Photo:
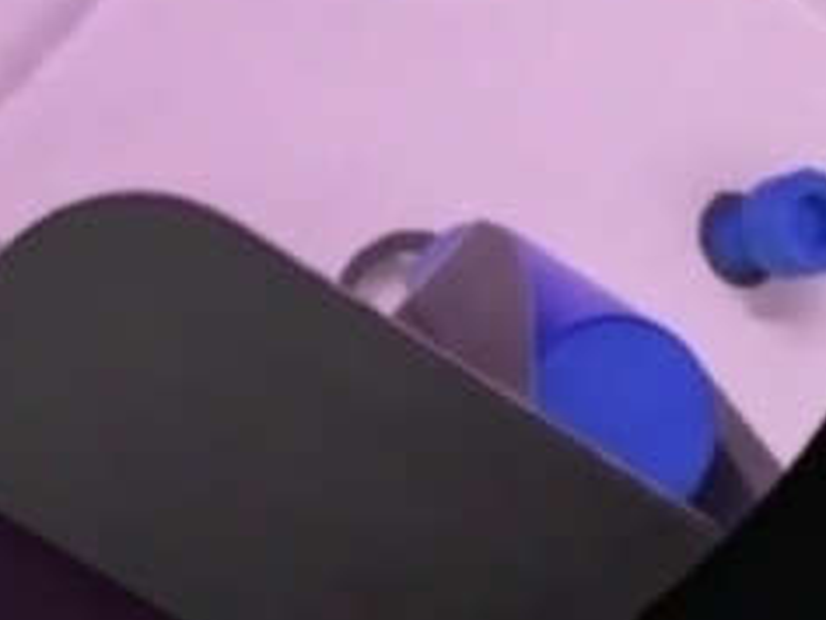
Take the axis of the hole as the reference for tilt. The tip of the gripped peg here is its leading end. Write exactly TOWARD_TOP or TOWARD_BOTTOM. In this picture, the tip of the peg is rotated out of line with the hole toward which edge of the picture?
TOWARD_TOP
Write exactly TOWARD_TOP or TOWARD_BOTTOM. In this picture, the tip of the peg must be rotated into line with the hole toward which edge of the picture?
TOWARD_BOTTOM
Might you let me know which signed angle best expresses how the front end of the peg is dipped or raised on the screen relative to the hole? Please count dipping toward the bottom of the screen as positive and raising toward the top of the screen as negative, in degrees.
-13°
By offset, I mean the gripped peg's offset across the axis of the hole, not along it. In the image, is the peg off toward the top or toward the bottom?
Top
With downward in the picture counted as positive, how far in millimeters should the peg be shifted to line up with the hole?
+1.3 mm
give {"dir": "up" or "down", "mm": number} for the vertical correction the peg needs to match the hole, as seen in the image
{"dir": "down", "mm": 1.3}
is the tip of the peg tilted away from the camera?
yes
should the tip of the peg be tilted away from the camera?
no
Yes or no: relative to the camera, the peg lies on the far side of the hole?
No
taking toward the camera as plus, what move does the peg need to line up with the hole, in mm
-1.0 mm
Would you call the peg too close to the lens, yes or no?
Yes
